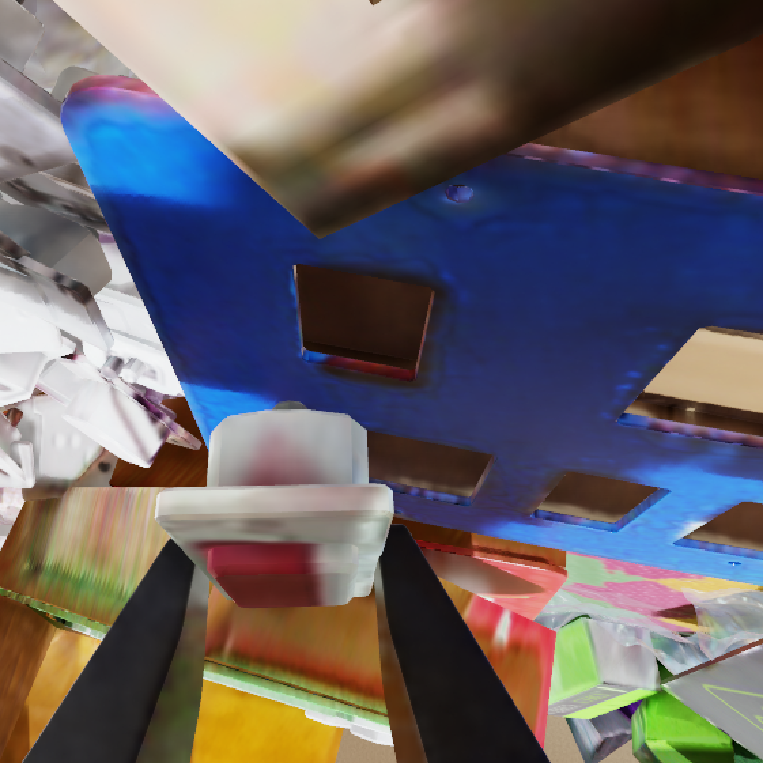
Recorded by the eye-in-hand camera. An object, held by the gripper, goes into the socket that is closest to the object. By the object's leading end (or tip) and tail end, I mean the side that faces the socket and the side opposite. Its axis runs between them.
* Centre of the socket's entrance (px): (360, 328)
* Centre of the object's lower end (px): (292, 423)
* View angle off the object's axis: 71°
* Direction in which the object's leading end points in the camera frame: [-0.03, -0.84, 0.54]
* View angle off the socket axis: 64°
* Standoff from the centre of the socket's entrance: 17.6 mm
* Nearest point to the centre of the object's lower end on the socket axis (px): (337, 437)
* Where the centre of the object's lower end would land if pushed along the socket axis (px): (319, 314)
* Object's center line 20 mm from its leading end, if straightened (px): (255, 573)
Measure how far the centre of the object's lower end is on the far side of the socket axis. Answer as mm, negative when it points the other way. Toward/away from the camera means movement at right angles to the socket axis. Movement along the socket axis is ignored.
-1.7
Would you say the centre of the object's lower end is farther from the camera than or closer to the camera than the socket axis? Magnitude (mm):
Closer, 1.7 mm
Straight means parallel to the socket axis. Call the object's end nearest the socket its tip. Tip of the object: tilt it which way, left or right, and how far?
13° to the right
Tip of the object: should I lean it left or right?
Right.
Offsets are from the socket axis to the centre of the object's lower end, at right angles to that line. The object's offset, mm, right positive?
-6.7 mm
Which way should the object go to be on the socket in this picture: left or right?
right
